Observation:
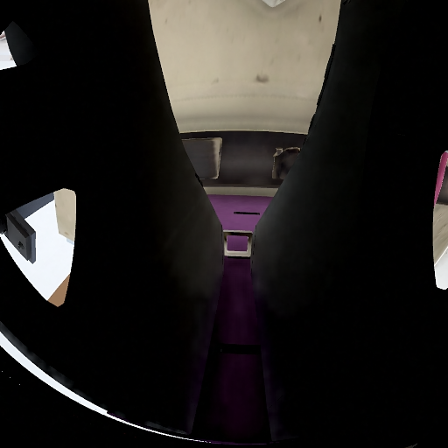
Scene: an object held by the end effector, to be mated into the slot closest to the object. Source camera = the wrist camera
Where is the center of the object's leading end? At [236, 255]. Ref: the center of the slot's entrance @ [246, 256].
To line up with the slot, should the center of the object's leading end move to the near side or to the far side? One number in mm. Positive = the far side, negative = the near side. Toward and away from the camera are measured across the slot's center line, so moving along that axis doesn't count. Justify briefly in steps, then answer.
Leading end at [236, 255], slot at [246, 256]
Gap along the axis ≈ 3.1 mm
Pushed straight in, it lands at [236, 260]
Its miss has a component of 4.0 px to the near side
Scale that way ≈ 1.25 px/mm
Offset = 4.0 / 1.25 = 3.2 mm
=> 3.2
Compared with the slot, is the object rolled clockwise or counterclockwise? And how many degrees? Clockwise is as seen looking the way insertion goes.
Counterclockwise, 1°
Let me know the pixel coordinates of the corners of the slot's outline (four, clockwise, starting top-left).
[231, 254], [261, 255], [261, 259], [231, 257]
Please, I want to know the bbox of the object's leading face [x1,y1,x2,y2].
[222, 253, 251, 256]
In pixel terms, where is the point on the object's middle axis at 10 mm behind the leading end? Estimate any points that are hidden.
[237, 237]
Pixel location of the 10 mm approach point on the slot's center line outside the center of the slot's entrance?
[247, 240]
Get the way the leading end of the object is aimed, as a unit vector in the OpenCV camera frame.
[0.00, 0.89, 0.46]
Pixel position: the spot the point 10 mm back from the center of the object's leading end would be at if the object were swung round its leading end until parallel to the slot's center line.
[237, 237]
